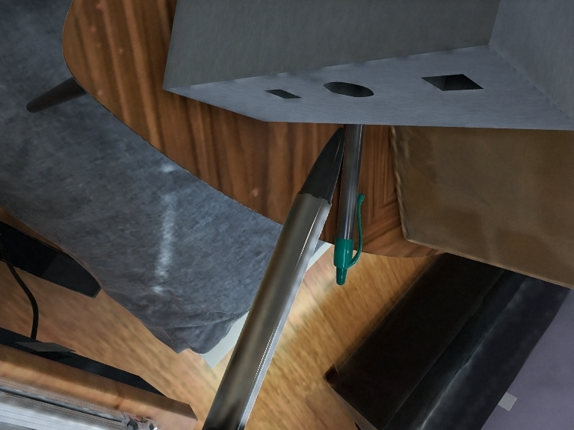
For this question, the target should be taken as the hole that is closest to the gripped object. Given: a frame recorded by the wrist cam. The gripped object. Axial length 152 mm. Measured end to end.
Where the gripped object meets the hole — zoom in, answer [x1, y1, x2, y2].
[250, 50, 480, 280]
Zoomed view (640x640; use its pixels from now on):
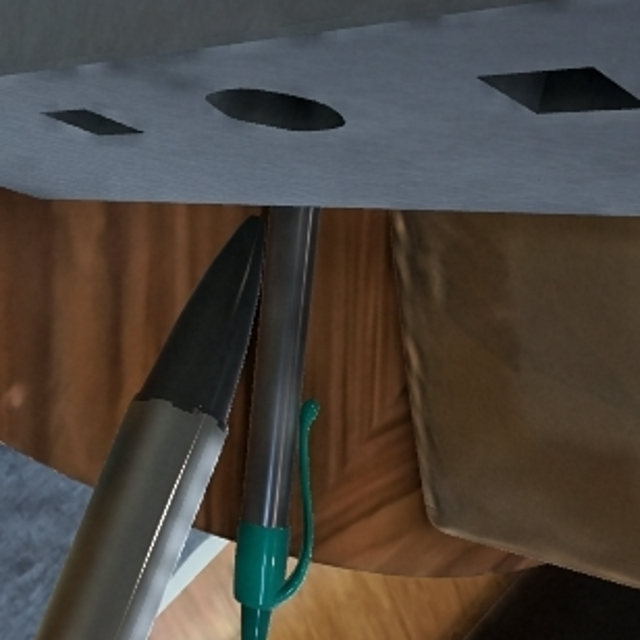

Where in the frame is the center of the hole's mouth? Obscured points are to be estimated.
[274, 111]

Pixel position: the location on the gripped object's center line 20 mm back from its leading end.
[174, 428]

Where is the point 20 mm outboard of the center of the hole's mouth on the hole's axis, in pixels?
[223, 342]

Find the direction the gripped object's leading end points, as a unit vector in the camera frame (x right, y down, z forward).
[0.37, -0.92, 0.10]

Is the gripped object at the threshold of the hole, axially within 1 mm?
No

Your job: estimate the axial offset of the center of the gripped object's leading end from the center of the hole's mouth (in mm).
8.7

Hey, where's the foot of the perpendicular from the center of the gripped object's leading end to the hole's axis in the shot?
[252, 213]

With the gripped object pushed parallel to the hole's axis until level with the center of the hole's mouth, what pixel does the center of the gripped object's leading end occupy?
[279, 118]

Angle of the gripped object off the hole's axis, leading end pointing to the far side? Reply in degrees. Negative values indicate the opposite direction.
+12

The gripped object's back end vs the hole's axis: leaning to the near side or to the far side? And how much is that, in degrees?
12° to the near side

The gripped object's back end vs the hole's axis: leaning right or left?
Left

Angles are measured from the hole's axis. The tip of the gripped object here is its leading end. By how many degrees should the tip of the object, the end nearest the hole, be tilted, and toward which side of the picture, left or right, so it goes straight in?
9° to the left

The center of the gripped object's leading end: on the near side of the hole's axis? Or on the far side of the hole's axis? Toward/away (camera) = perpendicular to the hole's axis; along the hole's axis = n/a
Far side
